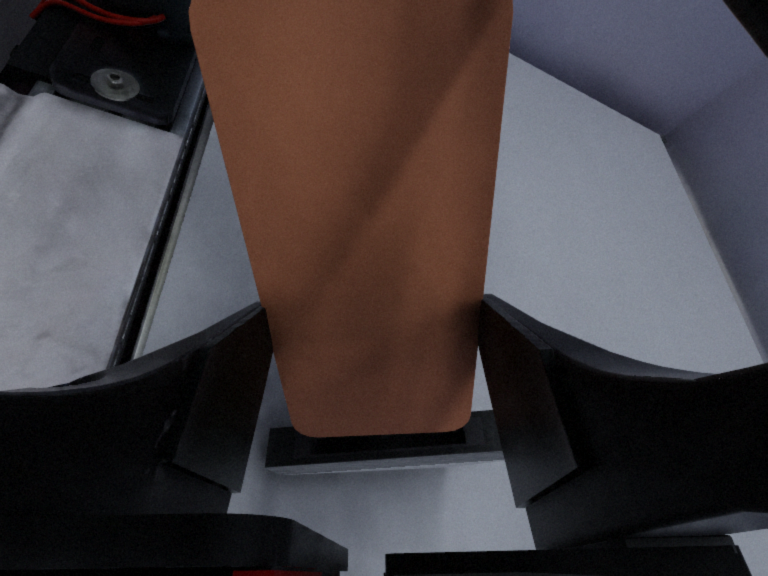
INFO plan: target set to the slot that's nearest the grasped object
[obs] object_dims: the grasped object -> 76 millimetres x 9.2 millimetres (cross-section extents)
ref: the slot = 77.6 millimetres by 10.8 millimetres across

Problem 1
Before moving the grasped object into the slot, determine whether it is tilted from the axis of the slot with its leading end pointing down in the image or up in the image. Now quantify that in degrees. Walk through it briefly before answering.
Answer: Leading end at [381, 426]
50 mm back along its center line: [375, 339]
If it were straight, that would be at [357, 386]
The difference has a component of 50.6 px up in the image
At about 2.58 px/mm, that's 50.6 / 2.58 = 19.6 mm
Its rear end leans asin(19.6 / 50) = 23° that way, so its leading end points down in the image
Answer: Down, 23°
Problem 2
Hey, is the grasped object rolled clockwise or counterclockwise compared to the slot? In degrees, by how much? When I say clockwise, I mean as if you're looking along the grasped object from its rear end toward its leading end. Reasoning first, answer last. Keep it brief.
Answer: Across its leading end, its midline runs from [308, 429] to [455, 423]
Matched to the slot, that would run from [308, 428] to [456, 425]
So it's rolled about 1° counterclockwise
Answer: Counterclockwise, 1°
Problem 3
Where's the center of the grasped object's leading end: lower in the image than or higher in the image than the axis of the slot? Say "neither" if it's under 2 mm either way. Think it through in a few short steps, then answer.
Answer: Leading end at [381, 426], slot at [386, 437]
Gap along the axis ≈ 24.9 mm
Pushed straight in, it lands at [390, 440]
Its miss has a component of 2.7 px down in the image
Scale that way ≈ 2.09 px/mm
Offset = 2.7 / 2.09 = 1.3 mm
Answer: neither
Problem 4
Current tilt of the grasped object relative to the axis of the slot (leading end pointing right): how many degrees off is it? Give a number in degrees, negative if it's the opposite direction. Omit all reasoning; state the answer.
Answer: -6
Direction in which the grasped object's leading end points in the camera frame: [0.05, 0.84, 0.53]
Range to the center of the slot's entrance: 21.2 cm
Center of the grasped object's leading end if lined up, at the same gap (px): [377, 423]
